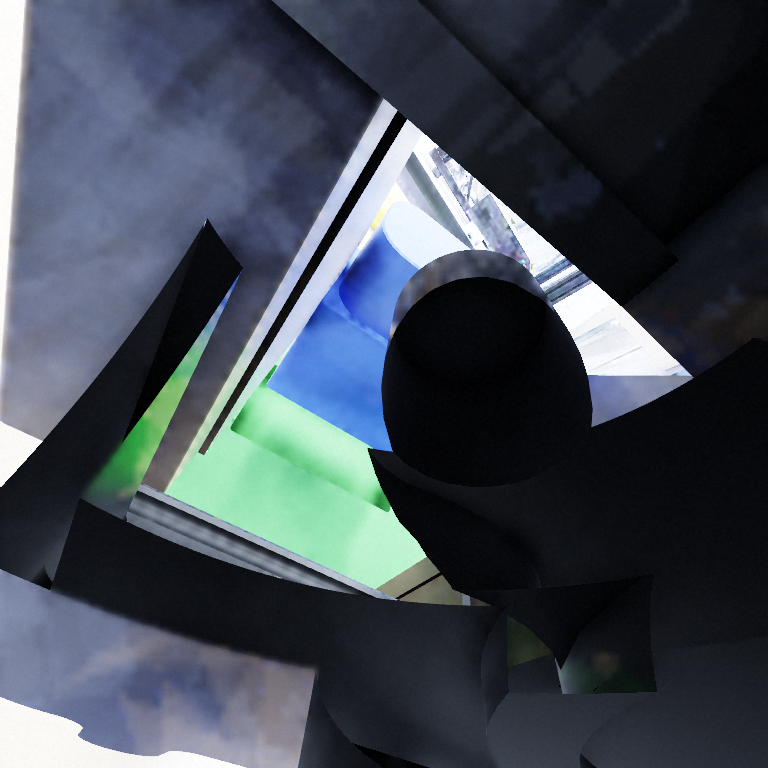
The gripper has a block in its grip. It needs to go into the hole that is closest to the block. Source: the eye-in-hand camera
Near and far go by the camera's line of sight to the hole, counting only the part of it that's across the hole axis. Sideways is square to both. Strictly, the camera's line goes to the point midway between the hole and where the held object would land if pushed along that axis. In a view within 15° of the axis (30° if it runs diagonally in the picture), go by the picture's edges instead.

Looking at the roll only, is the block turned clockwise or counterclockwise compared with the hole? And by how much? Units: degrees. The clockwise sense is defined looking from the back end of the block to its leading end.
0°

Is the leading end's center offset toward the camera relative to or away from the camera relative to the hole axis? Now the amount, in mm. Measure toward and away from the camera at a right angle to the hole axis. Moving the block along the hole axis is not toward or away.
Away, 1.8 mm

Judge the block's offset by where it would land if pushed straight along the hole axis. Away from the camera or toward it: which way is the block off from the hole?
away

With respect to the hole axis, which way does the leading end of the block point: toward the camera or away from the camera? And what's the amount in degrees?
Toward, 1°

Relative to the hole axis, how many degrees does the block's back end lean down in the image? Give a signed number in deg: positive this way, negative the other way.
-1

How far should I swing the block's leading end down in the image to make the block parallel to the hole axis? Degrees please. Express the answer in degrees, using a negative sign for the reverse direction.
-1

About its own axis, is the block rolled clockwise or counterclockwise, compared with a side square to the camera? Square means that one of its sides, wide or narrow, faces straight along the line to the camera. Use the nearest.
Counterclockwise
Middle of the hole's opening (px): (329, 436)
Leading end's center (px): (365, 402)
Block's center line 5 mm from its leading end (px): (373, 395)
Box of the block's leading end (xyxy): [265, 326, 440, 482]
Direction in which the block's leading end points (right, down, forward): [-0.55, 0.53, 0.65]
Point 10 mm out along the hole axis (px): (341, 425)
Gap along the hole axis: 25.8 mm
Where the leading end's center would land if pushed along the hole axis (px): (331, 433)
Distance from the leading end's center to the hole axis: 1.8 mm
